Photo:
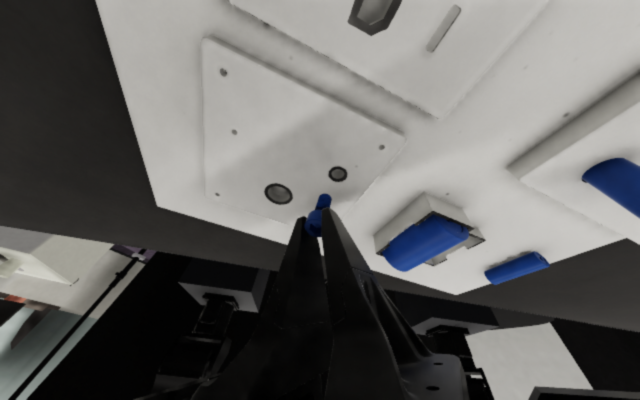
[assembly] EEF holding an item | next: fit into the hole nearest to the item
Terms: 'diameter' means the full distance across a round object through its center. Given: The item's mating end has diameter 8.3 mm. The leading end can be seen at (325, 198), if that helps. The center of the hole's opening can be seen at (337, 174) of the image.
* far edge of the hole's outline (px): (337, 179)
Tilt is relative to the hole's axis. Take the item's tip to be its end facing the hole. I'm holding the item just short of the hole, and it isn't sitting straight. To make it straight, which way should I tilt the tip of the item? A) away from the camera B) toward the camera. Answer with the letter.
B
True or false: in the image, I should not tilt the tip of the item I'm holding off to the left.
False
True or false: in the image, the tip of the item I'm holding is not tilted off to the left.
True
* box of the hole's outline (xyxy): [331, 169, 344, 179]
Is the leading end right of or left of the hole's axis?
left
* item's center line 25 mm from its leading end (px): (317, 223)
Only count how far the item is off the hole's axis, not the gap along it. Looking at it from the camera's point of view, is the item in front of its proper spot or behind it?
behind
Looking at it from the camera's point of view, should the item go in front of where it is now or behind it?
front
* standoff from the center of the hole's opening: 0.0163 m
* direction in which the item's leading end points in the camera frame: [0.18, -0.55, 0.82]
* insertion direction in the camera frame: [0.09, -0.70, 0.71]
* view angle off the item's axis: 34.4°
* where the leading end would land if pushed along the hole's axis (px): (326, 182)
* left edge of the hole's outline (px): (331, 174)
